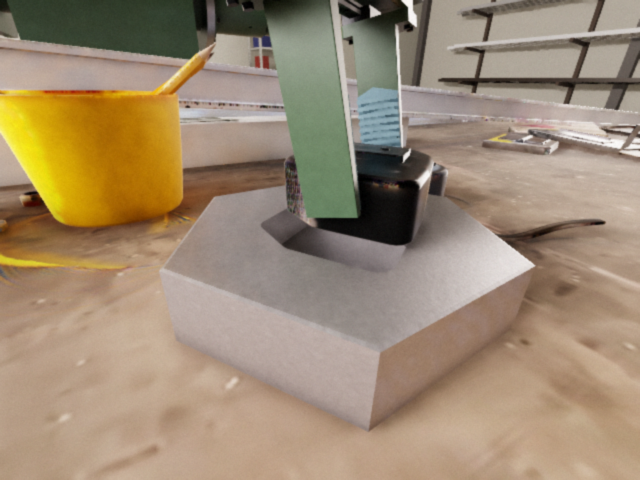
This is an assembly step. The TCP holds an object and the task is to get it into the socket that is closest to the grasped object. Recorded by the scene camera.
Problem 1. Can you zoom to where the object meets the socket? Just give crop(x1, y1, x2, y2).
crop(190, 60, 490, 360)
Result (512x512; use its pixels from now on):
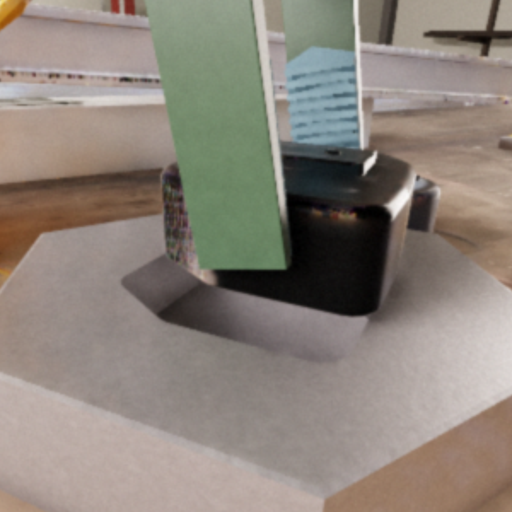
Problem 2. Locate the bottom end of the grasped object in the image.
[288, 254]
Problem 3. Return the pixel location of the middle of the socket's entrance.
[258, 278]
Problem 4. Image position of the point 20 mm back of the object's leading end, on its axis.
[293, 193]
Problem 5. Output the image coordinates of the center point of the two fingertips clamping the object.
[296, 219]
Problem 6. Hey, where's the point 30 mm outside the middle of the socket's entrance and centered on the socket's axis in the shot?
[264, 178]
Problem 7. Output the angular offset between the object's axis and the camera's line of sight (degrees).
69
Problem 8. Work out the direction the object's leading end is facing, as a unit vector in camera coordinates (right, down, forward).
[-0.01, 0.89, 0.45]
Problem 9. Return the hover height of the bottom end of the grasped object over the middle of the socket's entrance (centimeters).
0.20
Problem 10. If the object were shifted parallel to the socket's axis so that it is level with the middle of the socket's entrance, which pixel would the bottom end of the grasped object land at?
[288, 260]
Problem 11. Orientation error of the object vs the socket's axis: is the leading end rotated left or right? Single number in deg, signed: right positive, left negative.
0
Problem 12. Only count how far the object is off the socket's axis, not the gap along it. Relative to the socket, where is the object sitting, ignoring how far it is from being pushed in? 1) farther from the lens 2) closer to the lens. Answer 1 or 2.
1
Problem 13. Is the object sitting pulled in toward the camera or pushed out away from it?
Pushed out away from the camera, 16.1 mm.
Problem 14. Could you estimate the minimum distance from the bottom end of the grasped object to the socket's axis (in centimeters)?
1.84
